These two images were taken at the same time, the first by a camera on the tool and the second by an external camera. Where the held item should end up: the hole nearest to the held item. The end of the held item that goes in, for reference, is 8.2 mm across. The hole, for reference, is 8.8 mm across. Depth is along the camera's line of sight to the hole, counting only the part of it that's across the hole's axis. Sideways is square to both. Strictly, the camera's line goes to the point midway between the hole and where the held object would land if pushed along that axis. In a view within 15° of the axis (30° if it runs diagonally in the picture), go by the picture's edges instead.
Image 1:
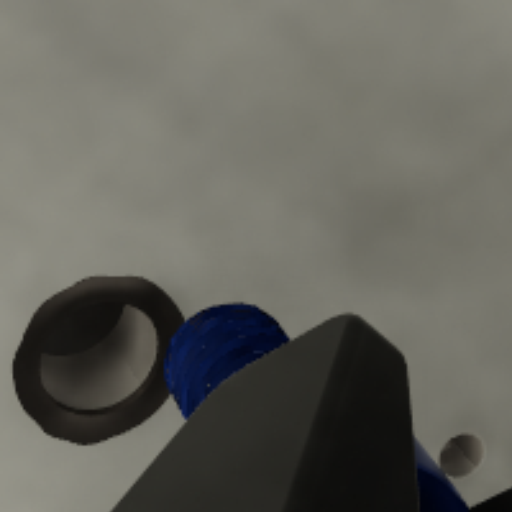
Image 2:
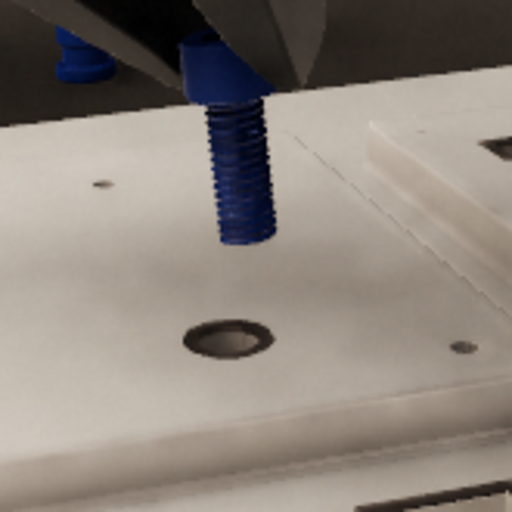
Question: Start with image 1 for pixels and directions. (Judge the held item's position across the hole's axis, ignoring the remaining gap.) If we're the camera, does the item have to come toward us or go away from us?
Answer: away from us
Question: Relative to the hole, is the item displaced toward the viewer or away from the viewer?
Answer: Toward the viewer
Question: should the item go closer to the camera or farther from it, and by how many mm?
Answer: farther from the camera, 2 mm
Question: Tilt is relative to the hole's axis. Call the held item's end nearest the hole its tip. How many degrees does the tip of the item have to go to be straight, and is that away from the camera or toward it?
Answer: 6°, toward the camera
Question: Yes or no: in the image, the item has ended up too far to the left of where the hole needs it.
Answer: No
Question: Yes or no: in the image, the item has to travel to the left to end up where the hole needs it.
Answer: Yes
